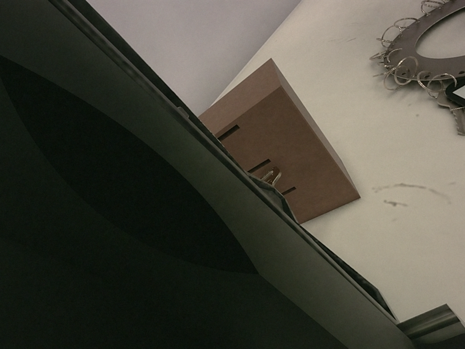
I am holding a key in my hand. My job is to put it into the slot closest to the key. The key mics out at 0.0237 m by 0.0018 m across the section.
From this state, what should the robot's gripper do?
Swing the key's tail end 2.6 degrees right and 16.9 degrees away from the camera, pivoting on its leading end. Roll it 7.5 degrees clockwise, as seen from its tail end. Shift the key 6.8 mm left and 1.3 mm away from the camera. Then push it straight in.

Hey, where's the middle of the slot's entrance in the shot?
[255, 168]

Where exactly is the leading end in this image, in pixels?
[265, 175]

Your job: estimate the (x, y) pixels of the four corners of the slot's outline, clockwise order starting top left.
[239, 175], [268, 158], [271, 161], [242, 178]

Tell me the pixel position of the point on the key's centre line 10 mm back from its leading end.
[266, 181]

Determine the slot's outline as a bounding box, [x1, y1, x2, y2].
[239, 158, 271, 178]

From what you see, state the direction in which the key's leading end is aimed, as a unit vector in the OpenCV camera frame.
[0.10, -0.43, 0.90]

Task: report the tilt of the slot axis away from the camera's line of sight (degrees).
40.6 degrees

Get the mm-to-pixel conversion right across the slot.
1.4

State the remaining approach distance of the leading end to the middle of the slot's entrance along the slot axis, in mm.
9.2 mm

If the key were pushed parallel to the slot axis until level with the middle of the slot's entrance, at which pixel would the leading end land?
[264, 166]

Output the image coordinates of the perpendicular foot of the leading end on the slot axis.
[256, 177]
